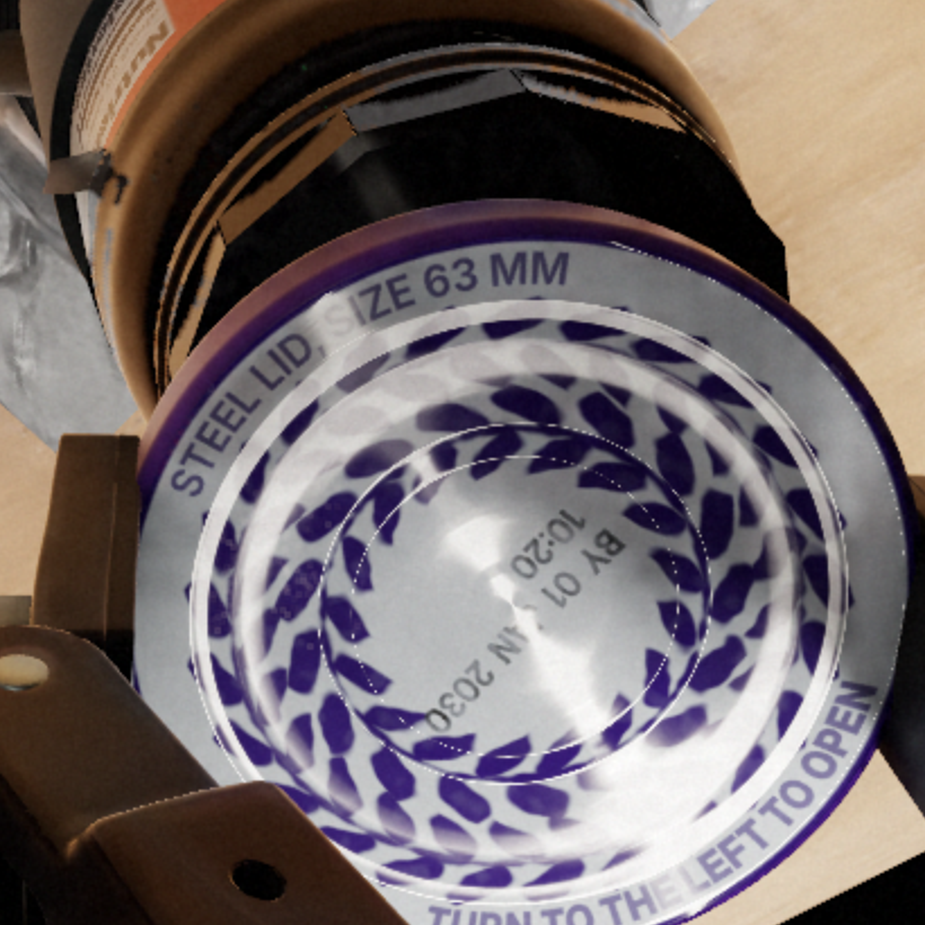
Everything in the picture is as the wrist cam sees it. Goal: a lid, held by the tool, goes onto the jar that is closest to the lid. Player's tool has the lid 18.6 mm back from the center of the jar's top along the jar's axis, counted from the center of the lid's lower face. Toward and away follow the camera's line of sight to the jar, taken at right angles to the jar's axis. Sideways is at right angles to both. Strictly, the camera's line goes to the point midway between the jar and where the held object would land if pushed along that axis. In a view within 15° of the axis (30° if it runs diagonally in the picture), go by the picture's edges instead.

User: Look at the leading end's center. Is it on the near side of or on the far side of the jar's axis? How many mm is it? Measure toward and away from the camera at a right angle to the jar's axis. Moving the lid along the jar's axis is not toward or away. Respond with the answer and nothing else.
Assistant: 4 mm to the far side
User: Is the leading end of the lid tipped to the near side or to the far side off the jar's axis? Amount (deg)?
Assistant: 11° to the far side
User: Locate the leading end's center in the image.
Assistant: (493, 565)
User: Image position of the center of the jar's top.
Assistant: (489, 390)
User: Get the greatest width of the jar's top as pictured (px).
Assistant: 636
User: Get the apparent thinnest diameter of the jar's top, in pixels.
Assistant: 531
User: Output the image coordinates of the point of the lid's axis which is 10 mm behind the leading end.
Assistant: (517, 615)
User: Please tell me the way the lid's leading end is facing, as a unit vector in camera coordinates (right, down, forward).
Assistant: [0.03, -0.24, 0.97]
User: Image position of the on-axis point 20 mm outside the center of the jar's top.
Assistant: (552, 504)
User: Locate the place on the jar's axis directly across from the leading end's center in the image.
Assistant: (547, 494)
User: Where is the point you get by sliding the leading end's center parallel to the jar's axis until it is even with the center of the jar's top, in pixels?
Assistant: (441, 455)
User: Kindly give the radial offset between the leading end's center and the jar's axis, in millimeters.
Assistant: 8
